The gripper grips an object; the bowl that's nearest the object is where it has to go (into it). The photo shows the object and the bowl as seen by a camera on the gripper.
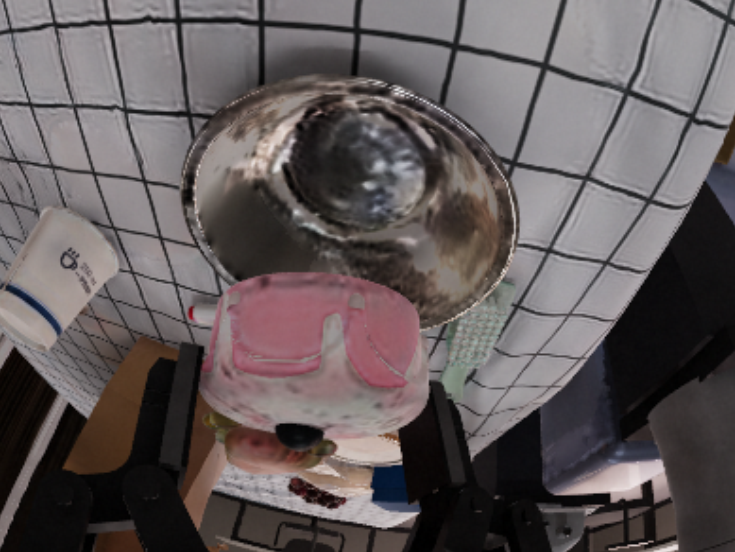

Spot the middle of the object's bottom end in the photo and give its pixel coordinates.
x=321, y=313
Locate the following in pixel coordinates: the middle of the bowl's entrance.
x=341, y=241
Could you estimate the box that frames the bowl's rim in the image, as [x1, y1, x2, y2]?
[189, 89, 508, 334]
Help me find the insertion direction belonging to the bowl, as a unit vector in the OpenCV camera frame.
[0.21, -0.65, 0.73]
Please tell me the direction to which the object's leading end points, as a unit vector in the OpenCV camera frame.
[0.08, -0.82, 0.57]
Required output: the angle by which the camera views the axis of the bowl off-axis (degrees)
46
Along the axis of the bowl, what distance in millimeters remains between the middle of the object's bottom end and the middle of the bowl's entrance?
34.3 mm
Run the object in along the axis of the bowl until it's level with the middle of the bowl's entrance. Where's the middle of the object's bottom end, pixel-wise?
x=339, y=241
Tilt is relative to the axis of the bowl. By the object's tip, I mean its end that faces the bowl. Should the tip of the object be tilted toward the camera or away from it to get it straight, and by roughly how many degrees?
Away from the camera, 13°
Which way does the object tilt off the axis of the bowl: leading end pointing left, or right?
Left
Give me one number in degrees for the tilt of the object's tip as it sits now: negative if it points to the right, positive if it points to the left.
+9°
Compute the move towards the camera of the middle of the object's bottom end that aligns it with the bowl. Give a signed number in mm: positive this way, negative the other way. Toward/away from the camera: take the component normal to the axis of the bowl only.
-0.1
